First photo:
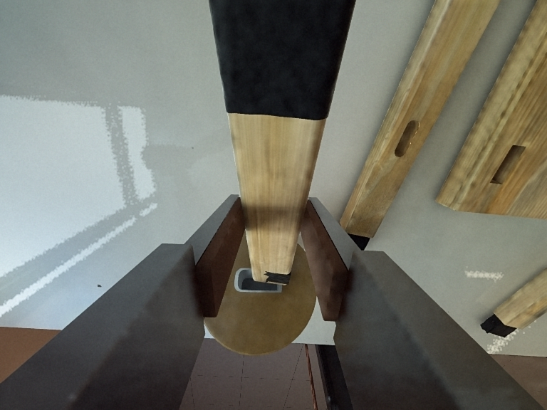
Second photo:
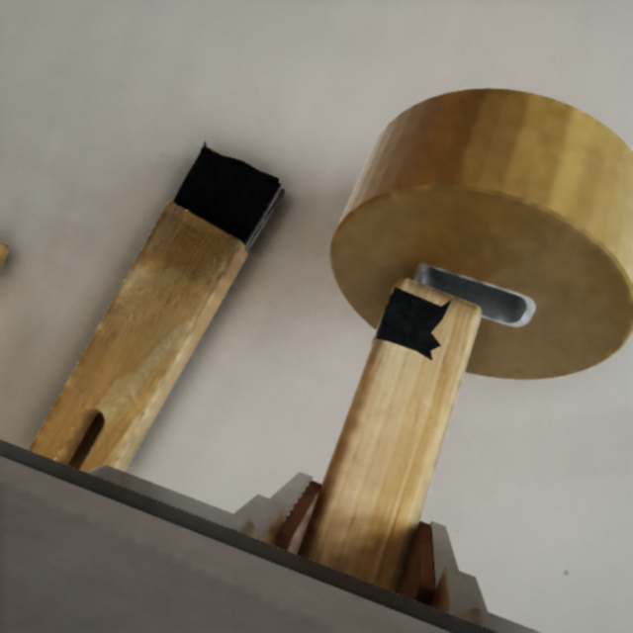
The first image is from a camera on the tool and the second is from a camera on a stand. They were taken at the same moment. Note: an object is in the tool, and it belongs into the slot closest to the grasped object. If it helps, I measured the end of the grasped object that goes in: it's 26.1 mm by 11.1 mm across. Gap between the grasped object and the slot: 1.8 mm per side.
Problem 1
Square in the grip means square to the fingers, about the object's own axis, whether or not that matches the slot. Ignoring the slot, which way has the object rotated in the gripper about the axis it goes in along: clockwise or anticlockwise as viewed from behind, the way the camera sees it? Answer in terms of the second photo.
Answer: clockwise
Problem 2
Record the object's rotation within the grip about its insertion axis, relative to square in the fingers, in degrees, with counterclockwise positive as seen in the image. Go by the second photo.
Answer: -6°
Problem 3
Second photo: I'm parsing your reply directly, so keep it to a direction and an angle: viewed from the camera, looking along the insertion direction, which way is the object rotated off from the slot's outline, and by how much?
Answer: clockwise 7°
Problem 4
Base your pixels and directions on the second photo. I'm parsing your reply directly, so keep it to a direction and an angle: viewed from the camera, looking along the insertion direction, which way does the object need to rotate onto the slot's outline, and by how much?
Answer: counterclockwise 7°
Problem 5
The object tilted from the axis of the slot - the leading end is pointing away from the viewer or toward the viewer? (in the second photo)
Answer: Toward
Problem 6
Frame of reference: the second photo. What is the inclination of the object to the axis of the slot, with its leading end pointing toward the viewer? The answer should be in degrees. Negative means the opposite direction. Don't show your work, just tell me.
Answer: 6
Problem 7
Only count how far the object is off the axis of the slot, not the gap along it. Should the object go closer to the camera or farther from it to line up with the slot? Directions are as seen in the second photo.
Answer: Closer
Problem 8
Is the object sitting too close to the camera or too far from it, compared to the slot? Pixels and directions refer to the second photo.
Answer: Too far
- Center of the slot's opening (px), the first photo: x=258, y=279
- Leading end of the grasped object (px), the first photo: x=270, y=276
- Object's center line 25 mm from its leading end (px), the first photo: x=271, y=261
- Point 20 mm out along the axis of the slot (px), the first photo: x=257, y=271
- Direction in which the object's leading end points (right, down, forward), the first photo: [-0.03, 0.68, 0.73]
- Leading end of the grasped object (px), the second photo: x=438, y=296
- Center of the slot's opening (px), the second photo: x=472, y=297
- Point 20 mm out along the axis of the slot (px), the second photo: x=454, y=355
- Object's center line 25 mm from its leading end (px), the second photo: x=412, y=374
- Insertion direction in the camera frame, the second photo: [0.34, -0.80, 0.50]
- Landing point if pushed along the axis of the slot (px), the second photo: x=440, y=290
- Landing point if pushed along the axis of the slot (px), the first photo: x=270, y=277
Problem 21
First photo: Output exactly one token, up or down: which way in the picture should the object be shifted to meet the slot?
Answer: down
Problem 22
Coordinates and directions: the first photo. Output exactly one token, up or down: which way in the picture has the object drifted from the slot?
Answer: up
